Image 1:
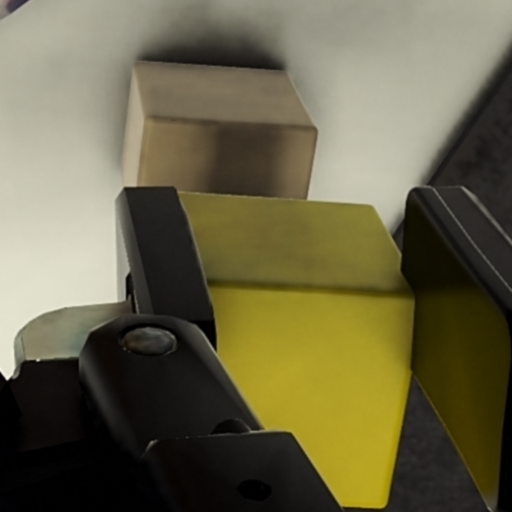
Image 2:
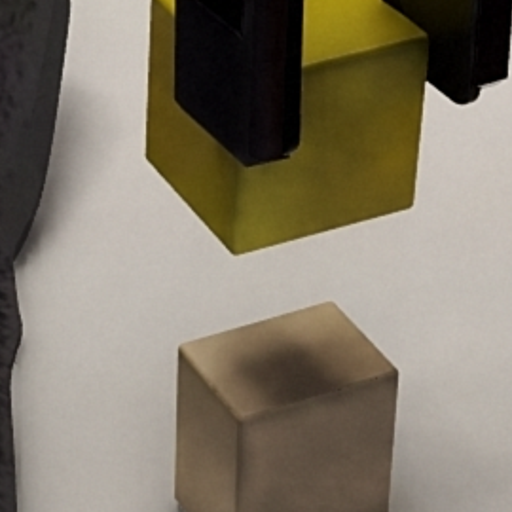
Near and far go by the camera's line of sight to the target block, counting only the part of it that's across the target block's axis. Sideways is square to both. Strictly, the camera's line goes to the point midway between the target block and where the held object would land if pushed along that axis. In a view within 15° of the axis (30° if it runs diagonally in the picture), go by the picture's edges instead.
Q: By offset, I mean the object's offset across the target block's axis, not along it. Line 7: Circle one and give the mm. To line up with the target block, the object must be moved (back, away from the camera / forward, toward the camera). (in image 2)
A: Forward, toward the camera, 3.5 mm
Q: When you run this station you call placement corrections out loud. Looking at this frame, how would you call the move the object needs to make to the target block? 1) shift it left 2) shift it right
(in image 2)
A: 2
